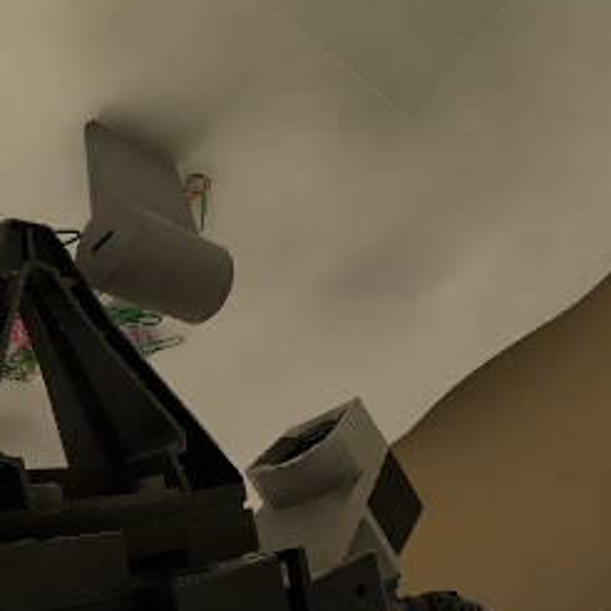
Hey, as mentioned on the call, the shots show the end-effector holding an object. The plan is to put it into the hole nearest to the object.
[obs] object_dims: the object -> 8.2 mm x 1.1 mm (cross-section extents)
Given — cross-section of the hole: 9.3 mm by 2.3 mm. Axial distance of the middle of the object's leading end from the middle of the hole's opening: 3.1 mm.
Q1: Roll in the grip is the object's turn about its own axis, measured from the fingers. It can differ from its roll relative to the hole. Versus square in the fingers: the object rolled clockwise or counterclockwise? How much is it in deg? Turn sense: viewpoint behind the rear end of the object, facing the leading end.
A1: Hard to tell from this view: probably between 7° clockwise and 29° counterclockwise. A closer look or another angle would help.

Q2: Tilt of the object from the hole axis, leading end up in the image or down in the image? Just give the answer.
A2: up

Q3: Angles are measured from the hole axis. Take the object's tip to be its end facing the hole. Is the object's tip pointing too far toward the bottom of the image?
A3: No

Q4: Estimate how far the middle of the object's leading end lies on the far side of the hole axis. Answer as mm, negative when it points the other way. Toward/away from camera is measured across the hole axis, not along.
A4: +6.7

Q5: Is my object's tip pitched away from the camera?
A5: Yes.

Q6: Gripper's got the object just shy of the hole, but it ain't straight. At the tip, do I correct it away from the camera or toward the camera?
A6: Toward

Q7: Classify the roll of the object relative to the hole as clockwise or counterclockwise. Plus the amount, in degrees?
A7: Unclear from this view: probably between 31° clockwise and 5° counterclockwise. I'd look again from closer, or from another side.

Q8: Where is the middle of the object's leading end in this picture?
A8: x=78, y=237

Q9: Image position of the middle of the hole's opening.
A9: x=102, y=241

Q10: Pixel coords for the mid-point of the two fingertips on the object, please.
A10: x=16, y=235

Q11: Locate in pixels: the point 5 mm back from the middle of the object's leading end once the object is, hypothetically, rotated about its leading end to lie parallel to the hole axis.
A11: x=63, y=230

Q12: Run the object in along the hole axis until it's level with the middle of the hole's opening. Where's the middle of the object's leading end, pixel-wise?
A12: x=88, y=241
